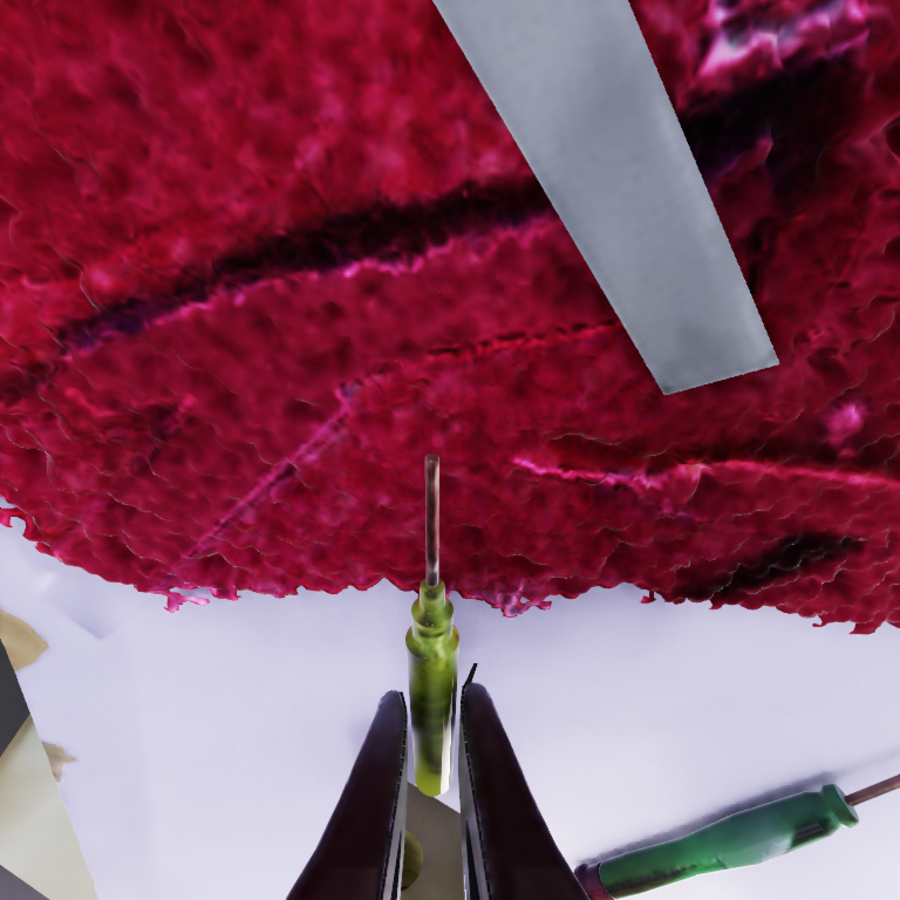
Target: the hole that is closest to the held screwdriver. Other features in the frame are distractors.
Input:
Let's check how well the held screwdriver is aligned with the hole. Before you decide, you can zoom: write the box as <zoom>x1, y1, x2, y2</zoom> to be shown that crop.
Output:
<zoom>260, 620, 540, 900</zoom>
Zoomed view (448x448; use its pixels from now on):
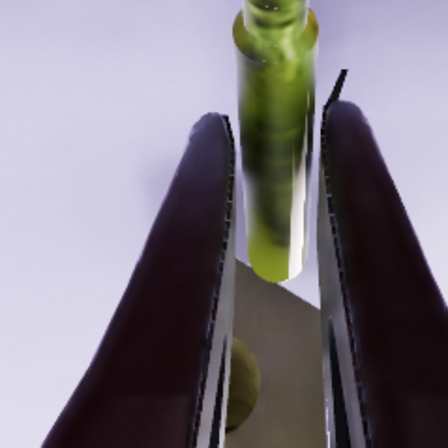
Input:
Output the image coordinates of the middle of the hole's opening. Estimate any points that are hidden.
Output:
[217, 383]
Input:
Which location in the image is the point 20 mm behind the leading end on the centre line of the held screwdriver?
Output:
[277, 171]
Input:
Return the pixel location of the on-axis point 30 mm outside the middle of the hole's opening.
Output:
[203, 283]
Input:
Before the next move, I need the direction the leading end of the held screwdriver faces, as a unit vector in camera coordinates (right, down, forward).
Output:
[-0.01, 0.84, 0.55]
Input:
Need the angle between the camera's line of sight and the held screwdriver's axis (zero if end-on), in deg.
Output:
24°
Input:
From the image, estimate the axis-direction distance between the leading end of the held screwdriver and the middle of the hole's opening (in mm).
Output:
19.3 mm
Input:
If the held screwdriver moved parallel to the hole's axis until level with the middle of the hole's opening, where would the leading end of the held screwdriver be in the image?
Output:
[279, 314]
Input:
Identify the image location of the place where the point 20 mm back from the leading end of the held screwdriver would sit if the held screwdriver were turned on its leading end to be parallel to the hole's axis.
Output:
[275, 171]
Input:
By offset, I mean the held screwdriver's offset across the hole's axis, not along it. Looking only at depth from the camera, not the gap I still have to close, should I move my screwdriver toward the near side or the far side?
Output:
Toward the near side.
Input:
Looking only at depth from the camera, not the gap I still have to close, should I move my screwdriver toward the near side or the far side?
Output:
Toward the near side.
